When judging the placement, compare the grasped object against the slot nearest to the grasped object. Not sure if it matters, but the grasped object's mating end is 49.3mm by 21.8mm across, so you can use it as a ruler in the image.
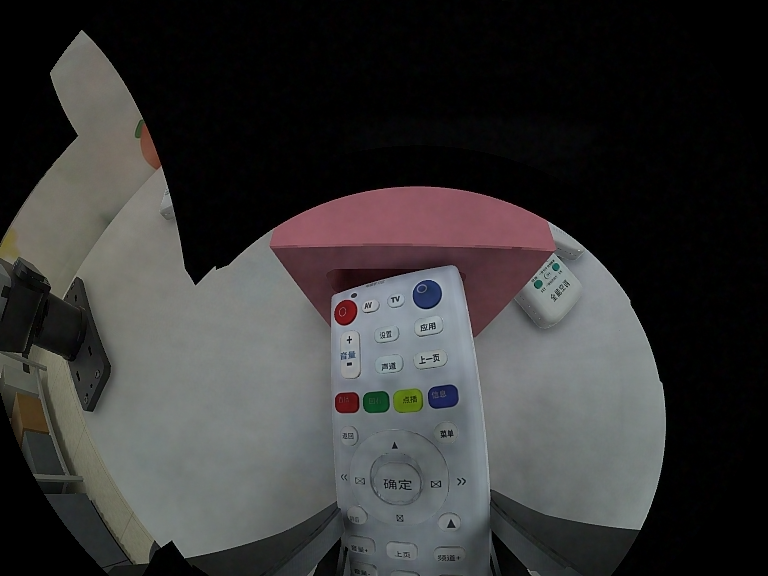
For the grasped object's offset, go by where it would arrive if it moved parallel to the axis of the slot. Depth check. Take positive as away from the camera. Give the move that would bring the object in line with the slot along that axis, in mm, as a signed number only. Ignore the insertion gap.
+2.9

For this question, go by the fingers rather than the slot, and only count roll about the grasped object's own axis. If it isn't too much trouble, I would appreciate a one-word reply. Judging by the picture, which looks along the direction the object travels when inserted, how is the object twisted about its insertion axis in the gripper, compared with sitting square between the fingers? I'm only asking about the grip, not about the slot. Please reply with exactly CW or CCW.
CCW

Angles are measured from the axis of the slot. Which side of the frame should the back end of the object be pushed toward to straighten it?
Left

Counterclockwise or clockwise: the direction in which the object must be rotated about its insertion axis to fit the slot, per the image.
clockwise
